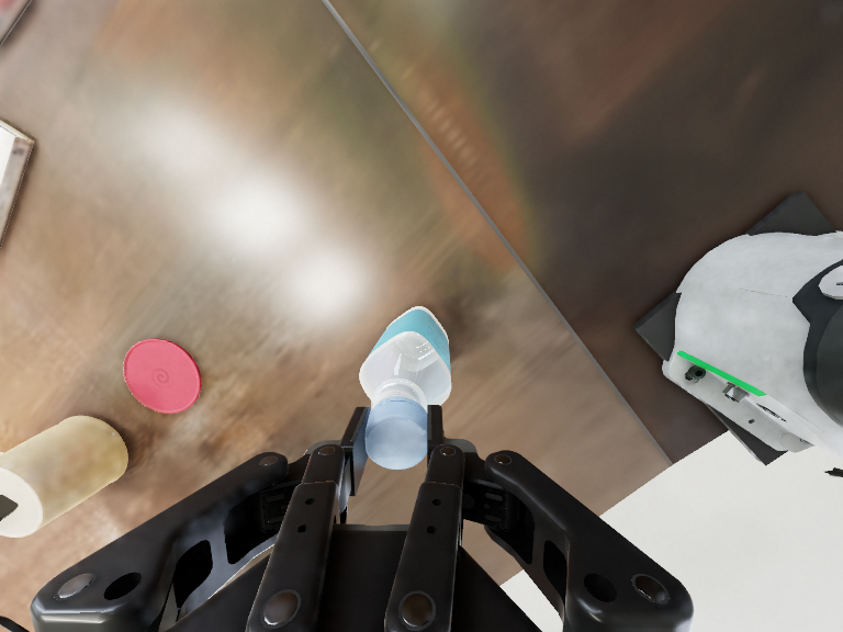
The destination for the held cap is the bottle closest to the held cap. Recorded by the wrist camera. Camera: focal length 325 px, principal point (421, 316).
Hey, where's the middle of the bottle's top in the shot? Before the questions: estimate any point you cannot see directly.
(394, 420)

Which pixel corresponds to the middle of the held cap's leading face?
(398, 422)

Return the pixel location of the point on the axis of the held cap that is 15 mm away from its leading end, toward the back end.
(396, 443)

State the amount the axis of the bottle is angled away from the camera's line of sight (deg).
32°

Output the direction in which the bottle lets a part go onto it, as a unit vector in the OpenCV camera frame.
[0.06, -0.22, 0.97]

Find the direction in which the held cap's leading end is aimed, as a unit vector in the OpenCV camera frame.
[0.00, -0.31, 0.95]

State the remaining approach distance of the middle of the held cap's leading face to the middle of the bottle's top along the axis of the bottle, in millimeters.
7 mm

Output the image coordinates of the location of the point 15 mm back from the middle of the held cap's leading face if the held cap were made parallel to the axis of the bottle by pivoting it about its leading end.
(394, 440)

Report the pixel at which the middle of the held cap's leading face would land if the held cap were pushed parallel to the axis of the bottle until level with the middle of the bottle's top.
(400, 415)

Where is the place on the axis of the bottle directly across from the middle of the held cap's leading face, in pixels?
(392, 427)

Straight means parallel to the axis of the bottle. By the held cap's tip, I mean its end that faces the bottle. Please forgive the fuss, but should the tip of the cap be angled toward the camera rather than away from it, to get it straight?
No

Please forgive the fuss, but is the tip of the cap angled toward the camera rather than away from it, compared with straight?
Yes

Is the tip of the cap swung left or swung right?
It's swung left.

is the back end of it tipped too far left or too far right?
right

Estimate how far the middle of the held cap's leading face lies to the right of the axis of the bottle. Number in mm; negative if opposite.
2

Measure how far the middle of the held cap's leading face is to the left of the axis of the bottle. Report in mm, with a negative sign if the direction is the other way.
-2

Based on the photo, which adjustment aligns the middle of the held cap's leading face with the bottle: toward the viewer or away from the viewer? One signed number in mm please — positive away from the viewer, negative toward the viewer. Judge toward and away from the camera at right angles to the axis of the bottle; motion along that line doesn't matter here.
4
